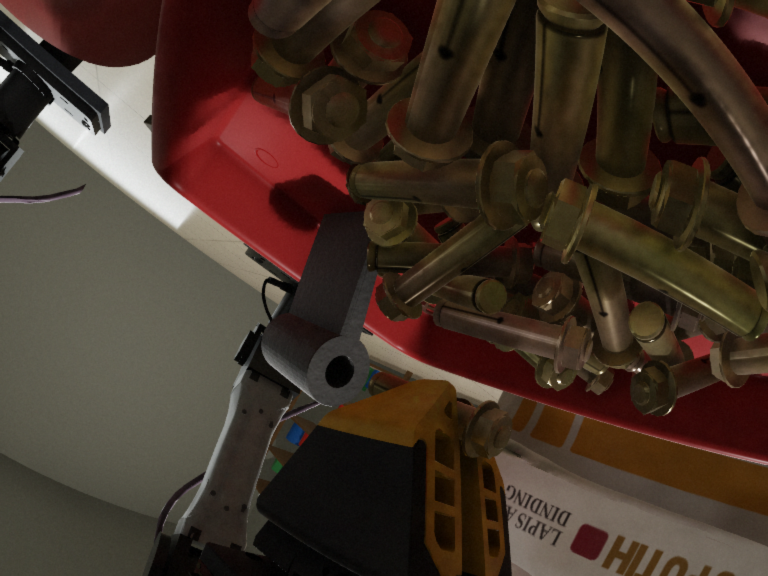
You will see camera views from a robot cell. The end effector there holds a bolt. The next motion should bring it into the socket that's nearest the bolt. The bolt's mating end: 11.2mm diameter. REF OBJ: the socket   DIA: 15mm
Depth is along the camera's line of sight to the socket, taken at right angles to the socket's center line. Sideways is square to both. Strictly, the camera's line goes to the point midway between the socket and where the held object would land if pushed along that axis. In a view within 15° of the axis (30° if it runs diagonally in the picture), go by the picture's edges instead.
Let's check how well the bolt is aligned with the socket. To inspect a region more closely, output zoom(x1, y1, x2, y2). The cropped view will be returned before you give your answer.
zoom(320, 300, 420, 400)
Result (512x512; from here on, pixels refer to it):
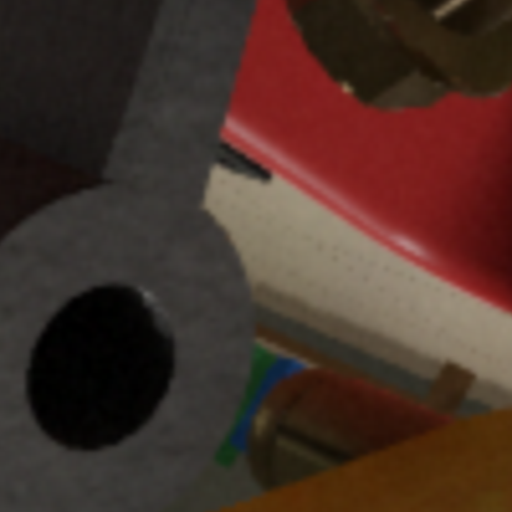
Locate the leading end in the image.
(297,431)
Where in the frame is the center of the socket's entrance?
(102,368)
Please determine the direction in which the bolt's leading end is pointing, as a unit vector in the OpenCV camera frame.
[-0.63, -0.09, 0.77]
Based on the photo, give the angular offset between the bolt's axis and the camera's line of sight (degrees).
43.3°
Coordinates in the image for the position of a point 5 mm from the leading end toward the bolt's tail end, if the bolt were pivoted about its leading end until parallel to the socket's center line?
(337,452)
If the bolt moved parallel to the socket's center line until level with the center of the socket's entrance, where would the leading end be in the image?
(151,355)
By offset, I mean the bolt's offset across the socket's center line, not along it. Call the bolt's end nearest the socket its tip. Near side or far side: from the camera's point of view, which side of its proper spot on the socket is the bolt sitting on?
Far side
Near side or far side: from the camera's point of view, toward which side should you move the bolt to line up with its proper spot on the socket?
Near side
